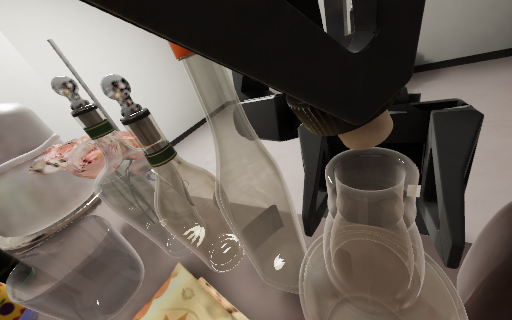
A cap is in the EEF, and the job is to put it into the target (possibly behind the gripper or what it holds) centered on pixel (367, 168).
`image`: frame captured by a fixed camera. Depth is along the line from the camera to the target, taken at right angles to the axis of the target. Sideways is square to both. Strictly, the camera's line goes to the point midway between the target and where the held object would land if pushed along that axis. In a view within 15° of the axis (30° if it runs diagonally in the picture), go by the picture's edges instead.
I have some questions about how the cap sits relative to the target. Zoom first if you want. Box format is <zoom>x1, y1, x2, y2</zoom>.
<zoom>290, 100, 430, 240</zoom>
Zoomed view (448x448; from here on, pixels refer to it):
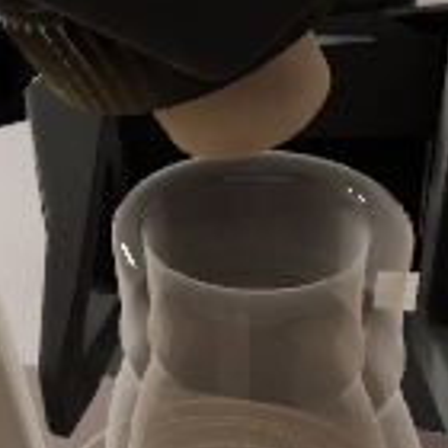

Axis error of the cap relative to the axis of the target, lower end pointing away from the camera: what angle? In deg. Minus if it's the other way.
16
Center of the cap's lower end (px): [246, 106]
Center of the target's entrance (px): [246, 219]
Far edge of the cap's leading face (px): [238, 59]
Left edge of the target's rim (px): [140, 218]
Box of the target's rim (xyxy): [140, 164, 370, 288]
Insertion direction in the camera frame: [0.30, 0.81, 0.51]
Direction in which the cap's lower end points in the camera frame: [0.65, 0.58, 0.48]
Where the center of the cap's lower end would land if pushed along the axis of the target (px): [247, 218]
